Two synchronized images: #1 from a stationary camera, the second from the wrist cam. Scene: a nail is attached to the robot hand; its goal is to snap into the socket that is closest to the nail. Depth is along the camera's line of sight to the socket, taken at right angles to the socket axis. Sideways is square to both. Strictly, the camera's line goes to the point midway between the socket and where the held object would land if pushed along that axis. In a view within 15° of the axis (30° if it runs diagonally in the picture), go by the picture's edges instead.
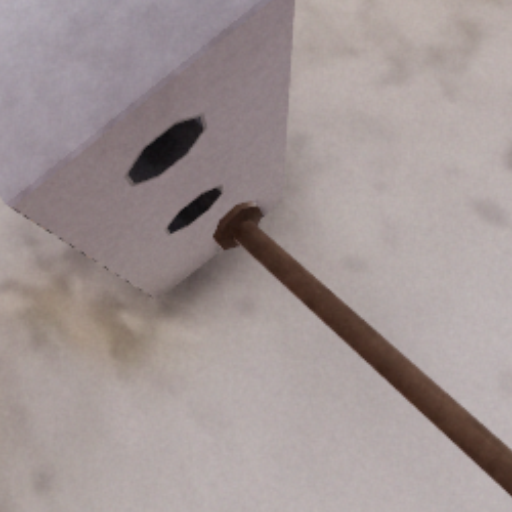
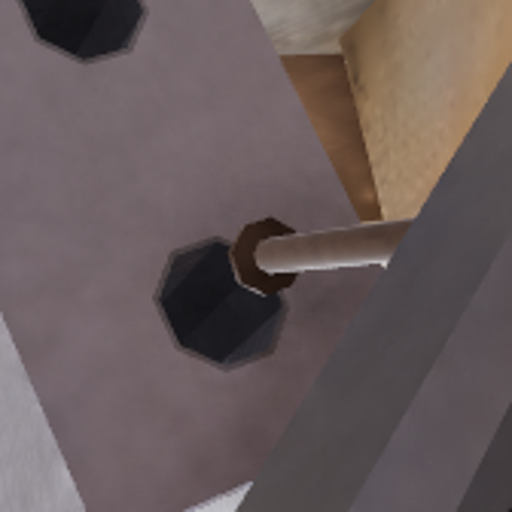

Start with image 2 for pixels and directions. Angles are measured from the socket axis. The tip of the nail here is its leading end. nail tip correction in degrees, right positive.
4
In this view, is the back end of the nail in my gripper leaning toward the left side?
No
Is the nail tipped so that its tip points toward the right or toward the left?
Its tip points toward the left.
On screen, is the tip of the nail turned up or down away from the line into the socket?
up
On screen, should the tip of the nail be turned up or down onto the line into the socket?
down
